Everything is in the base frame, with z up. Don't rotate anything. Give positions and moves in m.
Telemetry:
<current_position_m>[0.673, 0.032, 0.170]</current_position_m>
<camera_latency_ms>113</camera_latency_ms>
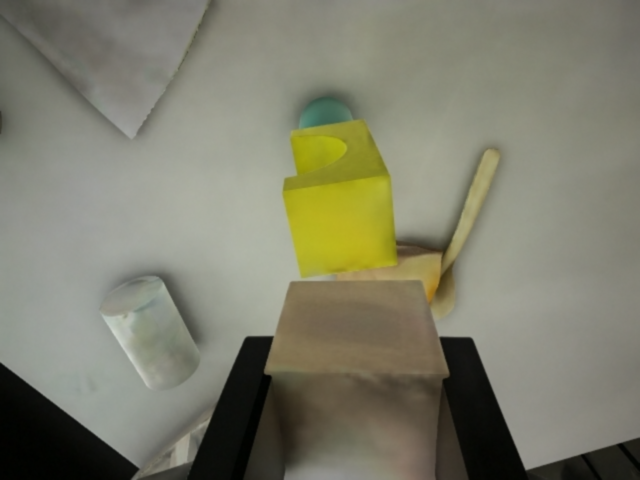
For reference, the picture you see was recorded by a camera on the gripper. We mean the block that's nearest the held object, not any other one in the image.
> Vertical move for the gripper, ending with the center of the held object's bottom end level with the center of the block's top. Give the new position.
[0.673, 0.032, 0.138]
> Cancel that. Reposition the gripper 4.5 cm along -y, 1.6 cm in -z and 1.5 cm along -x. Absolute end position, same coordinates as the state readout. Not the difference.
[0.658, -0.013, 0.154]
